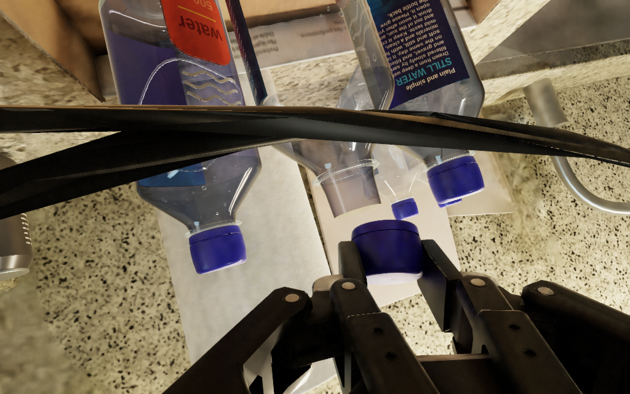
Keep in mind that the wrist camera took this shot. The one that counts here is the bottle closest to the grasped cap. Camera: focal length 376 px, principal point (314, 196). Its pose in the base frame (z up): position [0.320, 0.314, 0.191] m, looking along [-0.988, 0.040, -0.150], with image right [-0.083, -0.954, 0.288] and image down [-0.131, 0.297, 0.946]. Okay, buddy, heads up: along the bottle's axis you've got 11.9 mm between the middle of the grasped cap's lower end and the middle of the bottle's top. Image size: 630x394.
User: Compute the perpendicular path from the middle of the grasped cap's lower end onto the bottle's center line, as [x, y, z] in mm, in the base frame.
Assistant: [-4.6, 8.3, 0.0]

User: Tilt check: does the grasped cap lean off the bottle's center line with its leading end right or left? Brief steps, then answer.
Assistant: Leading end at (384, 230)
20 mm back along its center line: (388, 274)
If it were straight, that would be at (398, 273)
The difference has a component of 10.0 px left
At about 2.34 px/mm, that's 10.0 / 2.34 = 4.3 mm
Its rear end leans asin(4.3 / 20) = 12° that way, so its leading end points right
Answer: Right

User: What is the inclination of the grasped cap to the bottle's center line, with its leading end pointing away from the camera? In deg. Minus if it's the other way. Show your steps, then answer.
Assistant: If it were straight, the grasped cap would be seen about 89° from end-on
It's seen about 72° from end-on
Its rear end leans 89 - 72 = 17° toward the camera, so its leading end points away from the camera
Answer: 17

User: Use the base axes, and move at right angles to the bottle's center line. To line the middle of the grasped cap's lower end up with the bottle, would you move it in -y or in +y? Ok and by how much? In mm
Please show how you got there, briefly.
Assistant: Move right ≈ -8.6 mm, along [0.08, -1.00, 0.00]
Move away from the camera ≈ 3.9 mm, along [-1.00, -0.08, 0.00]
y: -8.6 × -1.0 + 3.9 × -0.08 = 8.3 mm
Answer: 8.3 mm +y

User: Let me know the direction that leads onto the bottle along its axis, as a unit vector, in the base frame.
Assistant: [0.00, 0.00, -1.00]

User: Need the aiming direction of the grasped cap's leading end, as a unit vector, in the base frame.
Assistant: [-0.27, -0.24, -0.93]

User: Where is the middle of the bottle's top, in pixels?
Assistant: (357, 211)

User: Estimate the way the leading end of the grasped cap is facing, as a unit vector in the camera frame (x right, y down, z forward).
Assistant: [-0.02, -0.92, 0.40]

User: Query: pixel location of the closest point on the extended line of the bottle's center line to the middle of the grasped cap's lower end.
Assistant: (365, 235)

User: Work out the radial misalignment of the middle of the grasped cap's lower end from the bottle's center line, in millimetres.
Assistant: 9.5
